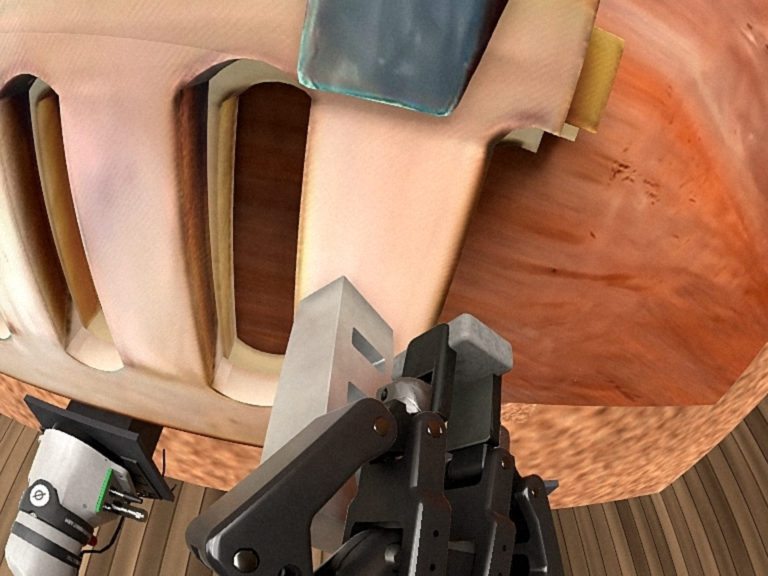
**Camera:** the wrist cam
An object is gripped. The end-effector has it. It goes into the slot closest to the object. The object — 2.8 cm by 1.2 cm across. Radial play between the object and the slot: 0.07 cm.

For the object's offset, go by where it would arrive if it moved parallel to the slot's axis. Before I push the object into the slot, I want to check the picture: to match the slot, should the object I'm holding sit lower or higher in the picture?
lower
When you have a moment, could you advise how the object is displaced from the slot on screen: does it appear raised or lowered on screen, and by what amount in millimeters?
Raised, 2.6 mm
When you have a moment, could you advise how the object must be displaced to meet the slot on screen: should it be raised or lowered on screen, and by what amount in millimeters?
Lowered, 2.6 mm
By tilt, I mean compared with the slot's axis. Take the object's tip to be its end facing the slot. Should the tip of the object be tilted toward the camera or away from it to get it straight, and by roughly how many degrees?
Toward the camera, 20°
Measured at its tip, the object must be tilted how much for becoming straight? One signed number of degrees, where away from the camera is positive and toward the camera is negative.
-20°
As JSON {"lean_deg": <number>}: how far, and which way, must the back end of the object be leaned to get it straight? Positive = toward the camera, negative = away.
{"lean_deg": -20}
